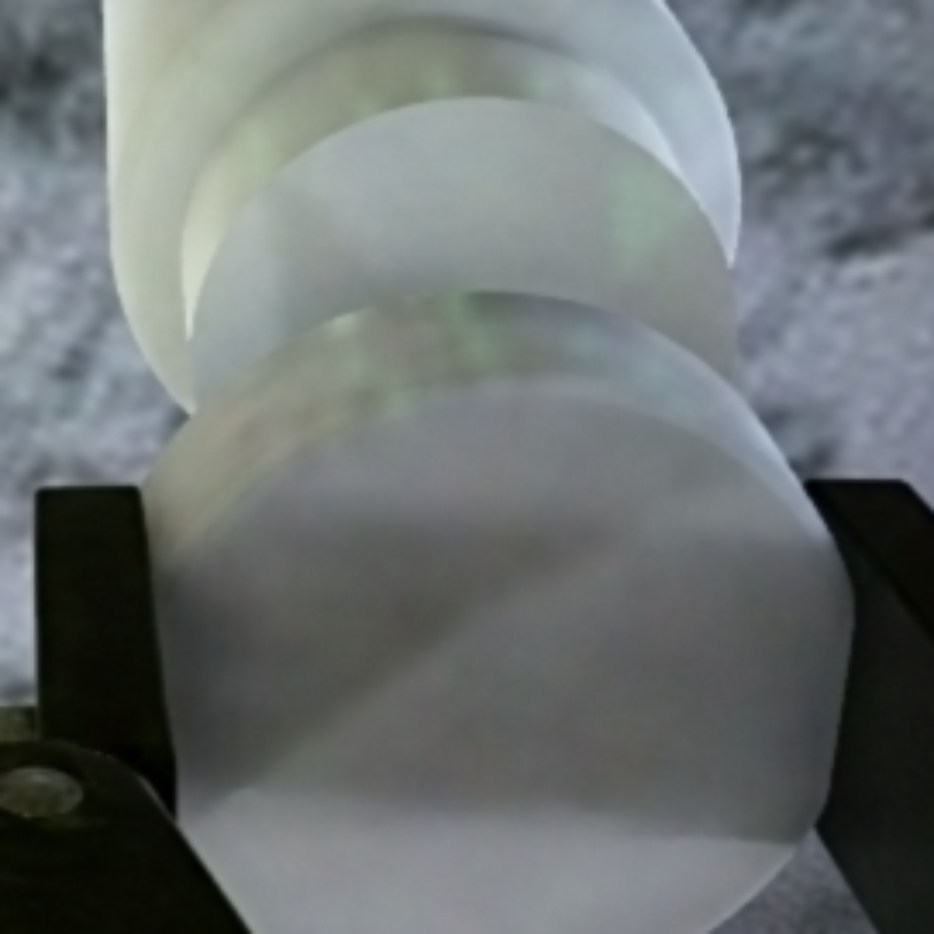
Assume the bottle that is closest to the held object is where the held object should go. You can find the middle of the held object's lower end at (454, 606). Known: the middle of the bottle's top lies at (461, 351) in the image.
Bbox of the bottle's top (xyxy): [189, 98, 740, 584]
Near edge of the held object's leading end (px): (363, 303)
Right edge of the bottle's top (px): (734, 277)
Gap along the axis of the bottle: 23.2 mm
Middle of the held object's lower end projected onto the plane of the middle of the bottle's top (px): (411, 440)
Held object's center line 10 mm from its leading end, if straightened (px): (476, 691)
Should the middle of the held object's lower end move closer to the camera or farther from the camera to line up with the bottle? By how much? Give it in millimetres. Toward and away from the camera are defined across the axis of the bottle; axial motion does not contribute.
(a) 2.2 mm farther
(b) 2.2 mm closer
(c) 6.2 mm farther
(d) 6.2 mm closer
d
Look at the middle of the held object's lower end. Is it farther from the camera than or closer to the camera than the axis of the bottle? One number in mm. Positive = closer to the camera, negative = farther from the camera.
-6.2
